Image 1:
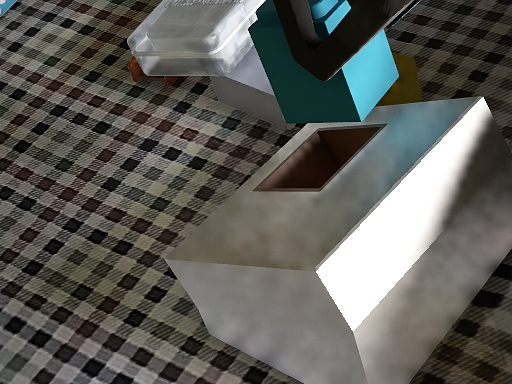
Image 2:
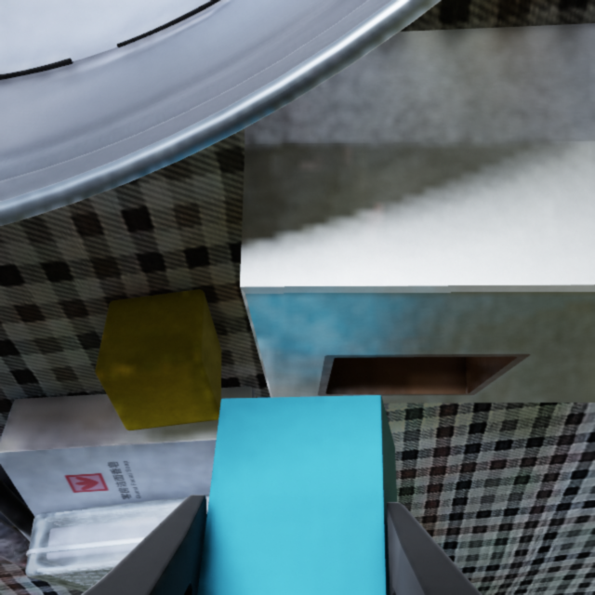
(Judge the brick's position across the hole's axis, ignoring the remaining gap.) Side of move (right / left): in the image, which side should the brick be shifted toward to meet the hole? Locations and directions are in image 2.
Right
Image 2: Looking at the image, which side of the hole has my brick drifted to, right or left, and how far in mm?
Left, 21.0 mm
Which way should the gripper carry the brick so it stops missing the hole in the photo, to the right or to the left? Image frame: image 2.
It should carry it to the right.
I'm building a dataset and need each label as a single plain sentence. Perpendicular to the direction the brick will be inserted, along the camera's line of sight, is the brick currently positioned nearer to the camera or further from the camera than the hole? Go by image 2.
It is positioned nearer to the camera.
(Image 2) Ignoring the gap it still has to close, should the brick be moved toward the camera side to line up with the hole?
No
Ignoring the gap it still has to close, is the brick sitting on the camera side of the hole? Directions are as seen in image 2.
Yes
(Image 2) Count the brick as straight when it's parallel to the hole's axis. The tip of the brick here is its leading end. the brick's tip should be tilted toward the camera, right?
yes
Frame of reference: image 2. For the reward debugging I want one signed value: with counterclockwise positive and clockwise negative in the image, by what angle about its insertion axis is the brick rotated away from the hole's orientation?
13°
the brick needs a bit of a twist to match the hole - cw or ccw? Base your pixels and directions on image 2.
cw
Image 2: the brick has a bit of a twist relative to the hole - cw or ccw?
ccw
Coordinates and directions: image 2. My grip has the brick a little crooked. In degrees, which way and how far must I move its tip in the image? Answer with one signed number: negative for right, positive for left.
3°
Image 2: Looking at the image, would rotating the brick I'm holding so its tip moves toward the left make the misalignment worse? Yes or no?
No
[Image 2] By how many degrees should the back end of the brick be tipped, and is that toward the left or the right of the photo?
3°, toward the right.
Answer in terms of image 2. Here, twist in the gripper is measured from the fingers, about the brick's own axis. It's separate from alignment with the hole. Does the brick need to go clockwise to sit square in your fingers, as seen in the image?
Yes
